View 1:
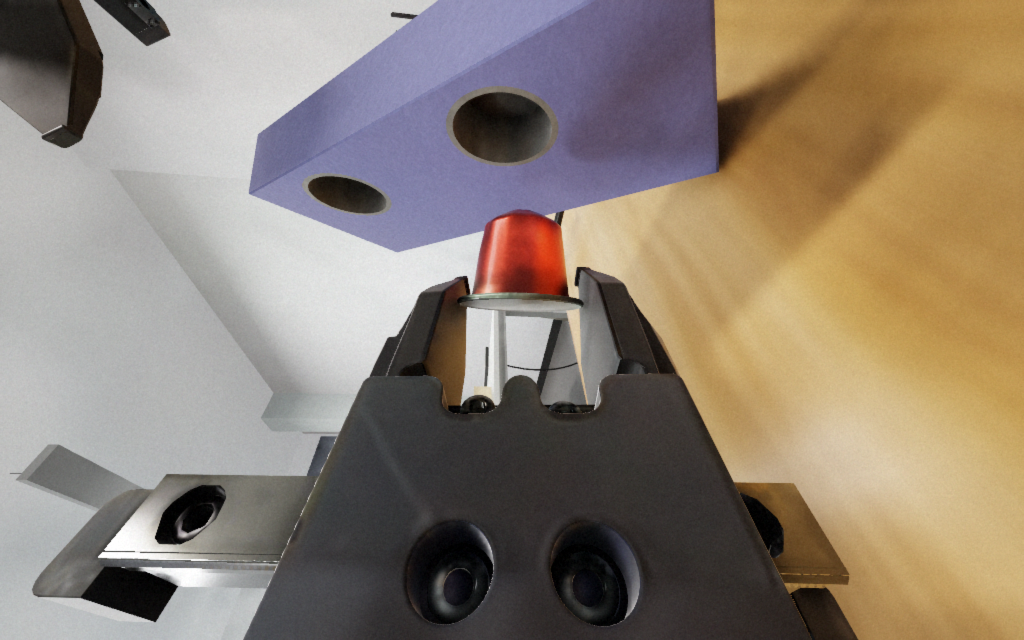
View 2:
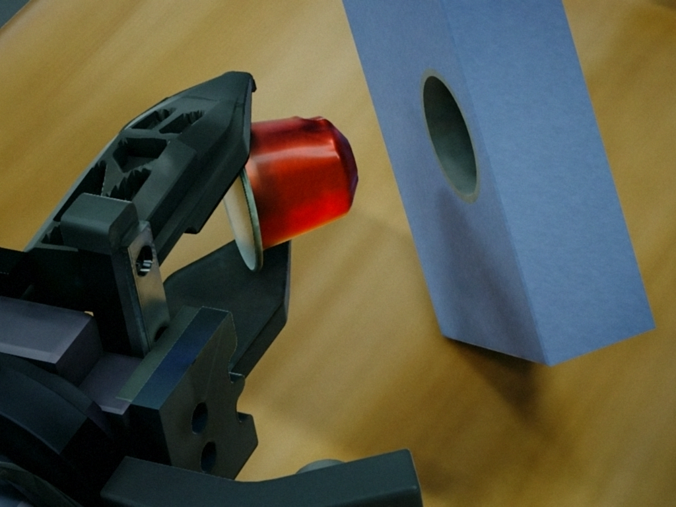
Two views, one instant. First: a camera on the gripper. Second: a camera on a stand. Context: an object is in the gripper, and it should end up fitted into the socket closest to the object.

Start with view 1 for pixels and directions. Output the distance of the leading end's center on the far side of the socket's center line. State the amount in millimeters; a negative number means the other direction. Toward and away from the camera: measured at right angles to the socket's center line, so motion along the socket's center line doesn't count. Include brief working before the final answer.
View 1: leading end at (522, 216), socket at (502, 132)
View 2: leading end at (350, 161), socket at (449, 136)
Let g be the gap along the axis, d the offset away from view 1's camera, and s the offset to the right in view 1
s ≈ 6.4 mm
In view 1 it looks 21.9 mm out along the axis: 0.79 g + 0.62 d - 0.02 s = 21.9
In view 2 it looks -1.7 mm across the axis (down is positive): -0.63 d + 0.78 s = -1.7
Solving: g = 19.5 mm, d = 10.6 mm
=> 10.6

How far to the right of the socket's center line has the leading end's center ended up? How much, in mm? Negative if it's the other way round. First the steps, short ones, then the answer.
Leading end at (522, 216), socket at (502, 132)
Gap along the axis ≈ 19.6 mm
Pushed straight in, it lands at (523, 157)
Its miss has a component of 21.6 px to the right
Scale that way ≈ 3.38 px/mm
Offset = 21.6 / 3.38 = 6.4 mm
=> 6.4

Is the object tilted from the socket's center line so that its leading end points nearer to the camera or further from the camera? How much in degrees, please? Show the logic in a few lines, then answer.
Leading end at (522, 216)
20 mm back along its center line: (520, 281)
If it were straight, that would be at (521, 280)
The difference has a component of 2.0 px further from the camera
At about 0.94 px/mm, that's 2.0 / 0.94 = 2.1 mm
Its rear end leans asin(2.1 / 20) = 6° that way, so its leading end points nearer to the camera
=> 6° nearer
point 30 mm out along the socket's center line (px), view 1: (499, 233)
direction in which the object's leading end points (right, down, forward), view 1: [0.03, -1.00, 0.06]
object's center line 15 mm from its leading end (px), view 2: (286, 177)
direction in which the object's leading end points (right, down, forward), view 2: [0.95, -0.25, 0.17]
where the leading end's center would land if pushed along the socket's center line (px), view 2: (431, 133)
